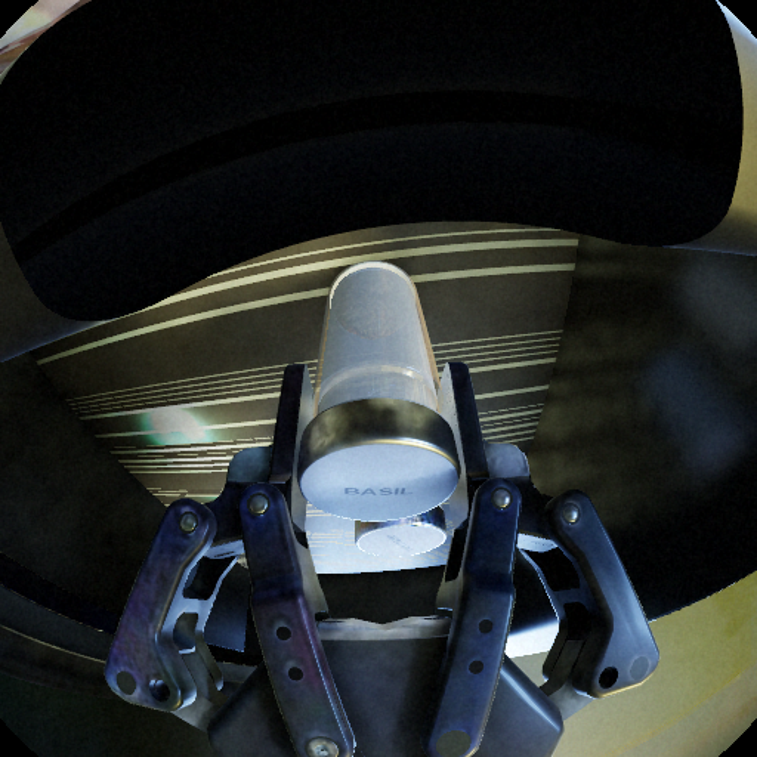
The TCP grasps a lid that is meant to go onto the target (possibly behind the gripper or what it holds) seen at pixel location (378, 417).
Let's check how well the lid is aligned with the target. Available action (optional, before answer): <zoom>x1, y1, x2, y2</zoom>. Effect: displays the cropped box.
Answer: <zoom>250, 290, 500, 540</zoom>
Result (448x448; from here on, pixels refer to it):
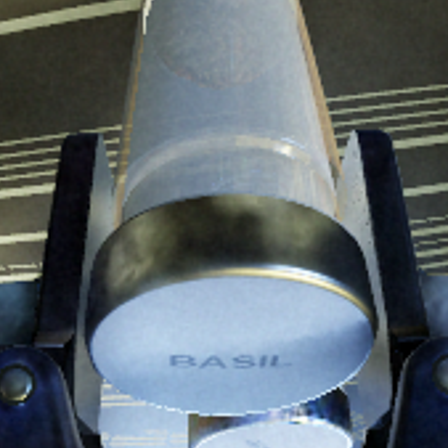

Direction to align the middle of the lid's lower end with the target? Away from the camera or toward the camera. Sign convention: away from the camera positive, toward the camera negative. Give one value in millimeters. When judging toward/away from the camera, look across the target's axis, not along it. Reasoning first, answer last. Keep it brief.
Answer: Leading end at [229, 284], target at [230, 228]
Gap along the axis ≈ 13.9 mm
Pushed straight on, it lands at [226, 220]
Its miss has a component of 7.9 px toward the camera
Scale that way ≈ 3.72 px/mm
Offset = 7.9 / 3.72 = 2.1 mm
Answer: 2.1

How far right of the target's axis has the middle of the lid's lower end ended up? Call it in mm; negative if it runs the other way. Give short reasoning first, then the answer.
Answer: Leading end at [229, 284], target at [230, 228]
Gap along the axis ≈ 13.9 mm
Pushed straight on, it lands at [226, 220]
Its miss has a component of 4.1 px left
Scale that way ≈ 5.64 px/mm
Offset = 4.1 / 5.64 = 0.7 mm
Answer: -0.7

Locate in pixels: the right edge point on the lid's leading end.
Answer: [364, 276]

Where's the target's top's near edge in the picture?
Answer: [226, 139]

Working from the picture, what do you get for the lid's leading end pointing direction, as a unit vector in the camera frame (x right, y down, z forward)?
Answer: [-0.04, -0.68, 0.73]

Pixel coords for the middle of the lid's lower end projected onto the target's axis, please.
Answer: [233, 292]

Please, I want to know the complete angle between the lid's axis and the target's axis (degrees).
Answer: 0°
